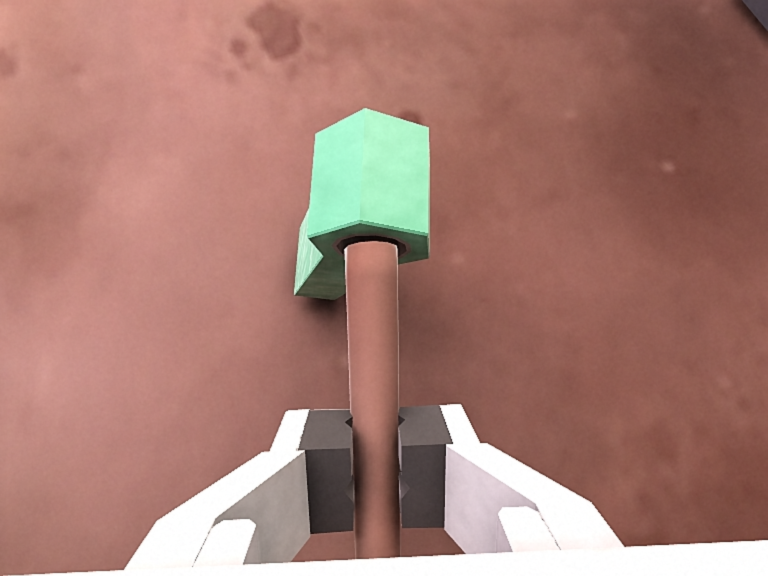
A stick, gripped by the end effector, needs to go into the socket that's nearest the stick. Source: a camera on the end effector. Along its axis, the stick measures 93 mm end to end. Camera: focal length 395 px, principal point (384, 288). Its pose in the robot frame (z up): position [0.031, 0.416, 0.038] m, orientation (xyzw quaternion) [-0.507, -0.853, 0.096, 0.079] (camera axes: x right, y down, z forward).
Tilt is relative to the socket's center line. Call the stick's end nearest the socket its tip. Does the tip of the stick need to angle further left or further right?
Further right
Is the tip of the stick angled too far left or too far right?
Too far left
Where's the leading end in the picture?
(371, 249)
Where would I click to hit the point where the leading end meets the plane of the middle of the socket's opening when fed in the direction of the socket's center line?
(371, 237)
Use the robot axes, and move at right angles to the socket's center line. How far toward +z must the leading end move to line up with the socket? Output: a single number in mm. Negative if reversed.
-7.5
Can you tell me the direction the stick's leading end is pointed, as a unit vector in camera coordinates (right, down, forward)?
[-0.03, -0.98, 0.17]
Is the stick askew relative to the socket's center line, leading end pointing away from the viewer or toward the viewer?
toward
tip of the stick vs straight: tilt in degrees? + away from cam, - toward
-4°
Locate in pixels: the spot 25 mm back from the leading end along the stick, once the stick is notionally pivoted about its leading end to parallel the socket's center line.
(366, 363)
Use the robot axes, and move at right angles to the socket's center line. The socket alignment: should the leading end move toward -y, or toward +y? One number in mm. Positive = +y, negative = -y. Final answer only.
0.1
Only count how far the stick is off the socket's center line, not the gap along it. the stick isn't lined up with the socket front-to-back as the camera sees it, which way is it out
forward, toward the camera
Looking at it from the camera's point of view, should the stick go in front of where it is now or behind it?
behind
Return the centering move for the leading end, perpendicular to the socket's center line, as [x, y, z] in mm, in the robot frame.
[0.0, 0.1, -7.5]
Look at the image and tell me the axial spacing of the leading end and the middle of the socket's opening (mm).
2.7 mm
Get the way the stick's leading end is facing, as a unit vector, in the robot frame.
[-0.86, -0.50, 0.07]
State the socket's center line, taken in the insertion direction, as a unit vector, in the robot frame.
[-0.89, -0.45, 0.00]
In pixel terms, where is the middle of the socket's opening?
(371, 249)
